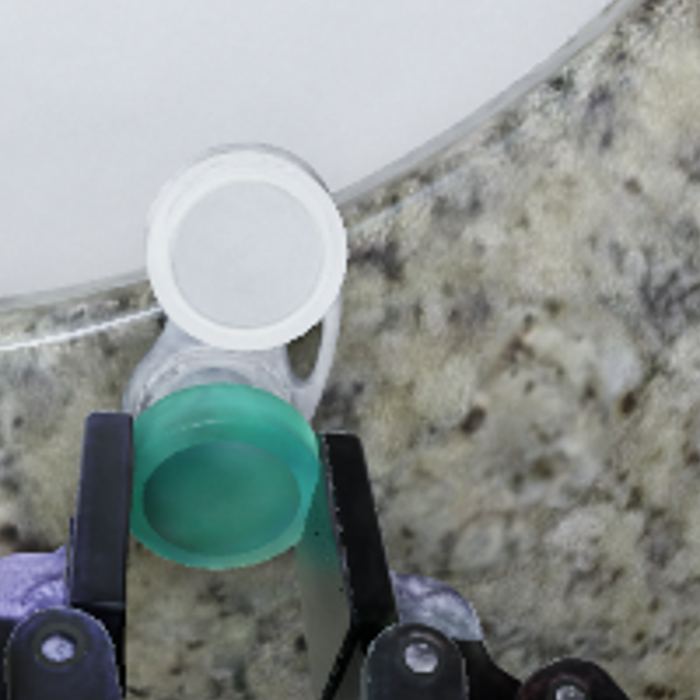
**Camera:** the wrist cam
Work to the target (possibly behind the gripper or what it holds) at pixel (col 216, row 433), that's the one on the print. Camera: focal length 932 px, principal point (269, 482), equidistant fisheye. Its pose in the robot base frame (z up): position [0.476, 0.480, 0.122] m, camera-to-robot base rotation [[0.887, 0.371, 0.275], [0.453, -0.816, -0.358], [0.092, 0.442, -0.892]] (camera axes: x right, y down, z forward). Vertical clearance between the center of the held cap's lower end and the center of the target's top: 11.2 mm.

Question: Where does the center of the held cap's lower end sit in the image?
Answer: (219, 461)
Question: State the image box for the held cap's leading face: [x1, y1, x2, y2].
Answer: [120, 381, 318, 531]
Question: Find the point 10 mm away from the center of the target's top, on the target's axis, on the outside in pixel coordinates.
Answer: (219, 458)
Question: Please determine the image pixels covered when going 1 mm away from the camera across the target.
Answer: 5.5
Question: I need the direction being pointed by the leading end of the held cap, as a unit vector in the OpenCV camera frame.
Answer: [-0.08, -0.68, 0.73]
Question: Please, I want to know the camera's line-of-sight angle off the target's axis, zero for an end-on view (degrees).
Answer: 23
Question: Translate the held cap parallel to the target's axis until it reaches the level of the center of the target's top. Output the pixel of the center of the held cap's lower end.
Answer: (216, 432)
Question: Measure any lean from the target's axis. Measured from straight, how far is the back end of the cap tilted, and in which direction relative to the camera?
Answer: 16°, away from the camera
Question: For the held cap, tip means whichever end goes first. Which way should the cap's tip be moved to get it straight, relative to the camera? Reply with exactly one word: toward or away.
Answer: away
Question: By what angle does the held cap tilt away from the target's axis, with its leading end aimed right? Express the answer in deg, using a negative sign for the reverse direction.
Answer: 2
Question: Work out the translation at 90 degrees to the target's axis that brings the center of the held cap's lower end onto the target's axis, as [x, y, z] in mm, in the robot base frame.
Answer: [0.1, -0.1, 0.0]
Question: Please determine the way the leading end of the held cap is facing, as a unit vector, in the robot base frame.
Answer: [-0.12, 0.25, -0.96]
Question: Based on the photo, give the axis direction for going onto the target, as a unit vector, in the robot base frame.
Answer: [0.00, 0.00, -1.00]
